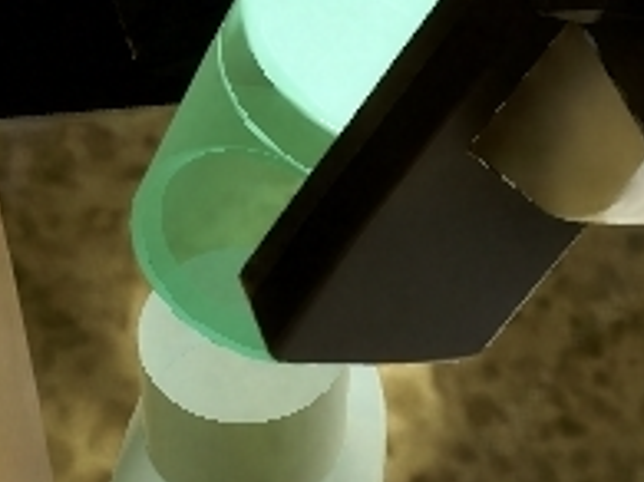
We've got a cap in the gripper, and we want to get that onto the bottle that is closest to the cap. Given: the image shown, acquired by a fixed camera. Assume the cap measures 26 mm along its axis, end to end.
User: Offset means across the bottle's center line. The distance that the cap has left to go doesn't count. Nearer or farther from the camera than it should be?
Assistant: farther
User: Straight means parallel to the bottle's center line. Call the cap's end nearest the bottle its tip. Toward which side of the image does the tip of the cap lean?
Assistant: Left
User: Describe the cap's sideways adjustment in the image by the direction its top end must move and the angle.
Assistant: Left, 20.8°
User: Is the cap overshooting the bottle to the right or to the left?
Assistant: right
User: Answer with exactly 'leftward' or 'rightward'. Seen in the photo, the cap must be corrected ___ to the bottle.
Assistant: leftward
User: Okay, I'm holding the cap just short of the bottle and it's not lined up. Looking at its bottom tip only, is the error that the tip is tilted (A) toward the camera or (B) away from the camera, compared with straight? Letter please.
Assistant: A
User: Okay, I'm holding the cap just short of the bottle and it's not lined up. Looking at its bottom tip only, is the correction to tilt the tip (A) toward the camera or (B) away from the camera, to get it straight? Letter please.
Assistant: B
